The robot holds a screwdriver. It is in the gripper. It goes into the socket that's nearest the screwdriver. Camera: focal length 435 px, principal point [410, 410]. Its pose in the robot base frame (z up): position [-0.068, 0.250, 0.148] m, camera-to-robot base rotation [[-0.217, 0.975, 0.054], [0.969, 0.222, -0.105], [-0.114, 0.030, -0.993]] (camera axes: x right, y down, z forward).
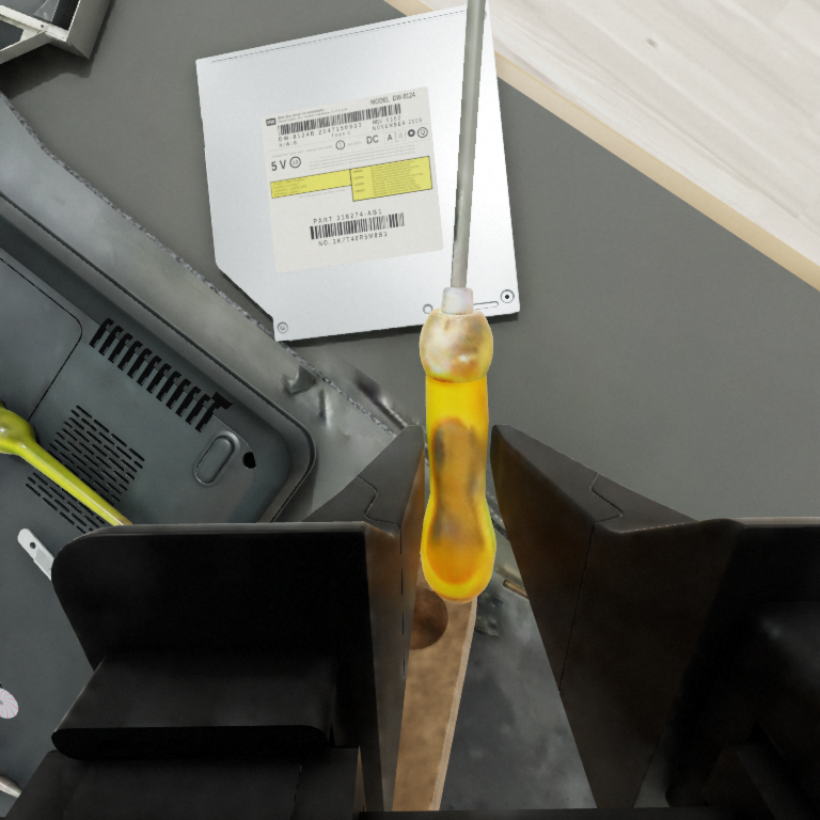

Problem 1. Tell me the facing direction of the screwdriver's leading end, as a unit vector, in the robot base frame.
[0.92, 0.19, -0.35]
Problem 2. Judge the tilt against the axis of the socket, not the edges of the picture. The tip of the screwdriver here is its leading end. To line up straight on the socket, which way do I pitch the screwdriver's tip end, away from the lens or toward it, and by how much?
Away from the lens, 8.4°
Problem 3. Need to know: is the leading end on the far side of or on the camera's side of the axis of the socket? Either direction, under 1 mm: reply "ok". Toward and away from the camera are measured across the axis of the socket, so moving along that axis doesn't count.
Camera's side
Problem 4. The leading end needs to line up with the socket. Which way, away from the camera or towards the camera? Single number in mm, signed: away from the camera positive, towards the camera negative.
4.7
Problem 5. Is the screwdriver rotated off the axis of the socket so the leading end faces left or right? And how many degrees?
0.4° right
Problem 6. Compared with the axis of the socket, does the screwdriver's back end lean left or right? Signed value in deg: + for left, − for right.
0.4
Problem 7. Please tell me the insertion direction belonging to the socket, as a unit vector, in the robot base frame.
[0.86, 0.16, -0.48]
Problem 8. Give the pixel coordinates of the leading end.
[456, 589]
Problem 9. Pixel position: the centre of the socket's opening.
[413, 615]
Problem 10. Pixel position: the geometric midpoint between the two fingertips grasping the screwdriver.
[450, 444]
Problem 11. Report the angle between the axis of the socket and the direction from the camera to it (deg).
34.0
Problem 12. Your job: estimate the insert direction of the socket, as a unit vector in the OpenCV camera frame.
[0.03, 0.86, 0.51]
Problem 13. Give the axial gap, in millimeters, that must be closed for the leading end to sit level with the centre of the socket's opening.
19.8 mm
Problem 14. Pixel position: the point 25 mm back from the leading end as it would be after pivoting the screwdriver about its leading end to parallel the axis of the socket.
[459, 528]
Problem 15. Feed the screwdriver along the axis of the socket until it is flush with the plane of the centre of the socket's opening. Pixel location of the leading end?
[455, 629]
